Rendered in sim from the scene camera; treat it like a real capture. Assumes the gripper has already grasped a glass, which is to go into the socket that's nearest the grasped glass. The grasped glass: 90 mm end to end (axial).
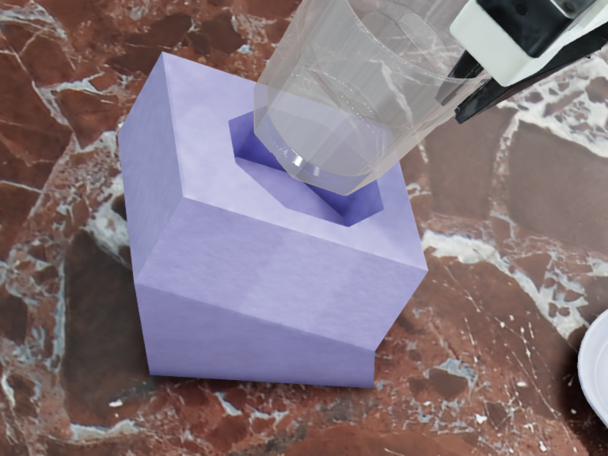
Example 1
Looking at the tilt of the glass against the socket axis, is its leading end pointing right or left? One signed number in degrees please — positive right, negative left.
-6

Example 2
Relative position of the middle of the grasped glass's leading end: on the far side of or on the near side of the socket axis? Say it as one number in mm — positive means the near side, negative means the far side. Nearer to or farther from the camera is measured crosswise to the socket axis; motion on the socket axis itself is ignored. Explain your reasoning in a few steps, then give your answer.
Leading end at (316, 134), socket at (306, 165)
Gap along the axis ≈ 7.6 mm
Pushed straight in, it lands at (308, 147)
Its miss has a component of 15.9 px to the far side
Scale that way ≈ 1.19 px/mm
Offset = 15.9 / 1.19 = 13.4 mm
Answer: -13.4

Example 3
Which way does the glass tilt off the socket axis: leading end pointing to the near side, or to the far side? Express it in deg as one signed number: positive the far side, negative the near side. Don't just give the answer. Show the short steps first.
If it were straight, the glass would be seen about 60° from end-on
It's seen about 50° from end-on
Its back end leans 60 - 50 = 10° to the near side, so its leading end points to the far side
Answer: 10
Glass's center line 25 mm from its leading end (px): (344, 98)
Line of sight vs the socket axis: 60 degrees
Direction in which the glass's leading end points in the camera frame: [-0.47, 0.57, 0.67]
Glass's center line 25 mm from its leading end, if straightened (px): (342, 89)
